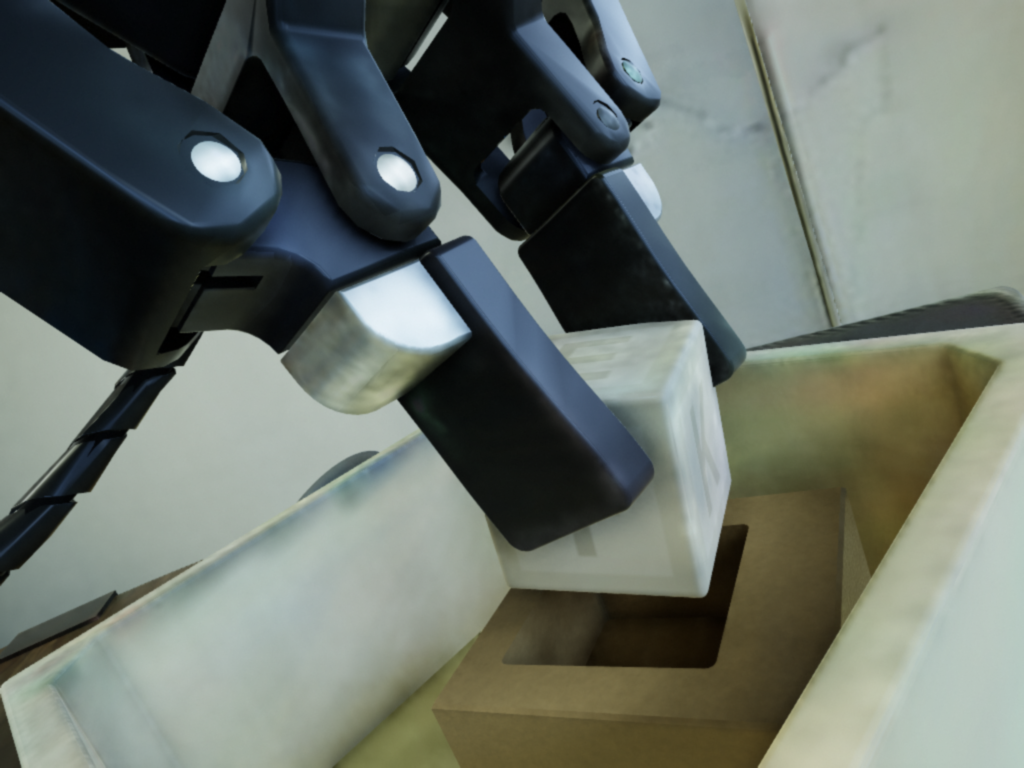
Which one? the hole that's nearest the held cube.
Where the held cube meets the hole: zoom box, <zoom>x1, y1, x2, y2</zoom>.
<zoom>290, 130, 860, 700</zoom>
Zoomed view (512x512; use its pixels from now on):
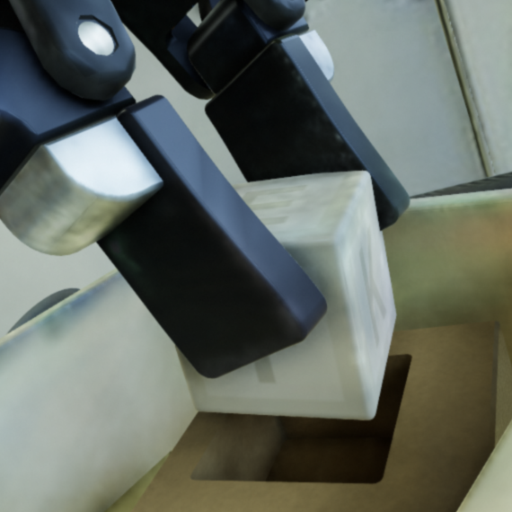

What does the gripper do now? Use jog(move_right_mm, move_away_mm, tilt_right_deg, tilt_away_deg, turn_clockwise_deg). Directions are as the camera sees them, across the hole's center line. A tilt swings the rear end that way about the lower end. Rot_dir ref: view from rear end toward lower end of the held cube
jog(-2.4, -5.9, -6, 5, 2)

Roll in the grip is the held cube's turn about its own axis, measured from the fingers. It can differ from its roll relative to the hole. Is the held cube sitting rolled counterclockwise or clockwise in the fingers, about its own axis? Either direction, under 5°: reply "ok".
counterclockwise

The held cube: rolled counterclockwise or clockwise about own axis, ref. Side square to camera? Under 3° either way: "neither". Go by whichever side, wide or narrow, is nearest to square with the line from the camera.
clockwise

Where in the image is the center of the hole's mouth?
(305, 413)

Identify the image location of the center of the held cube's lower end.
(301, 362)

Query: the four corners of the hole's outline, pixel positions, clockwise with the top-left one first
(255, 367), (413, 353), (381, 483), (187, 479)

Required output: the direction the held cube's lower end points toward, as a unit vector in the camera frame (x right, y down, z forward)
[0.25, 0.91, 0.32]

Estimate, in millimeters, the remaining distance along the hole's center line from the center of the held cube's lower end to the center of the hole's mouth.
6.1 mm

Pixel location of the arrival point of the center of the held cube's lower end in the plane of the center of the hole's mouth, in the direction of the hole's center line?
(312, 391)
